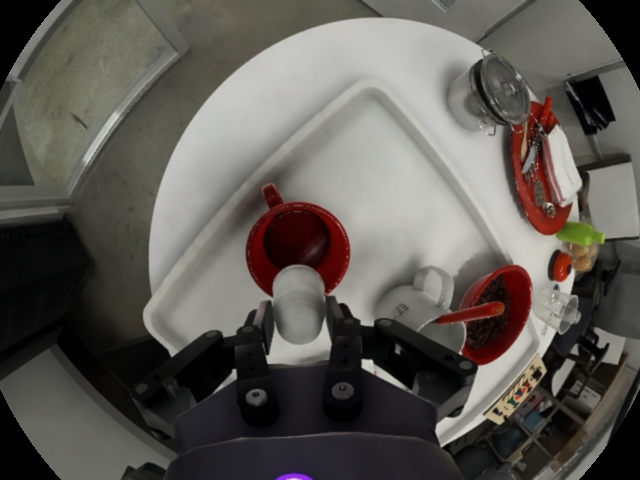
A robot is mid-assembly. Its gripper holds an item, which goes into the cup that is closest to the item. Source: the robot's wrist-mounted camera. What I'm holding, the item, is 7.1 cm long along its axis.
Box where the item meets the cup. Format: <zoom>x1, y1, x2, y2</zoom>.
<zoom>190, 180, 420, 410</zoom>
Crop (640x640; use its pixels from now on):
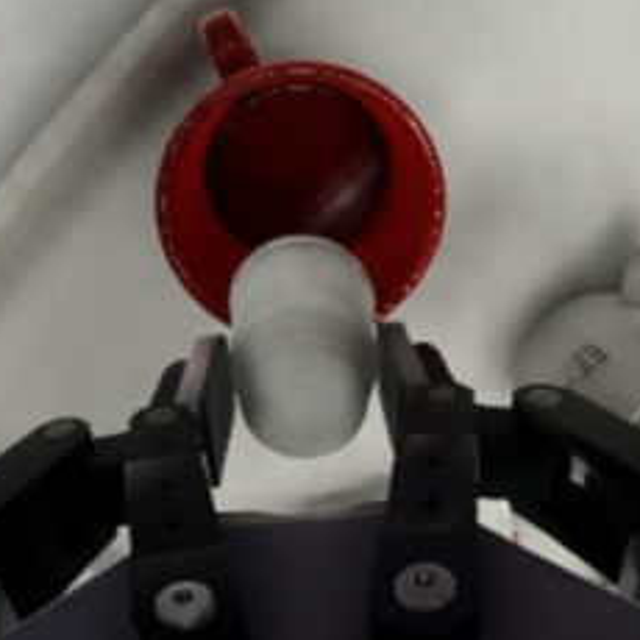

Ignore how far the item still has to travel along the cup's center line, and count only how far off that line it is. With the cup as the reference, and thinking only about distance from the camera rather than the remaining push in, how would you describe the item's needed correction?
Closer to the camera

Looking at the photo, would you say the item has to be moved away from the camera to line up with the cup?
No

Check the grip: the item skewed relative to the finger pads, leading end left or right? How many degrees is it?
0.1° left

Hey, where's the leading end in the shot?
x=301, y=303

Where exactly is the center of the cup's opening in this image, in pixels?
x=301, y=211

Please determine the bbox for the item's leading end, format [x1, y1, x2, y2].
[230, 234, 373, 368]

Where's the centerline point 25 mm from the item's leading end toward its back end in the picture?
x=302, y=334

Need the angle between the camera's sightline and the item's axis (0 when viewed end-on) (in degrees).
20.2

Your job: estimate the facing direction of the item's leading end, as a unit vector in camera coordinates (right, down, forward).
[-0.09, -0.15, 0.98]

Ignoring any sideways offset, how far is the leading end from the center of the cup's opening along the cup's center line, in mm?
Can't tell exactly when looking along the axis: roughly 0 to 9 mm. A side view would settle it.

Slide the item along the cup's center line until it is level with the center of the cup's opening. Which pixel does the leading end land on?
x=301, y=301

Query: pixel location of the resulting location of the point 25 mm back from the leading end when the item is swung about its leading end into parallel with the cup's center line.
x=303, y=333
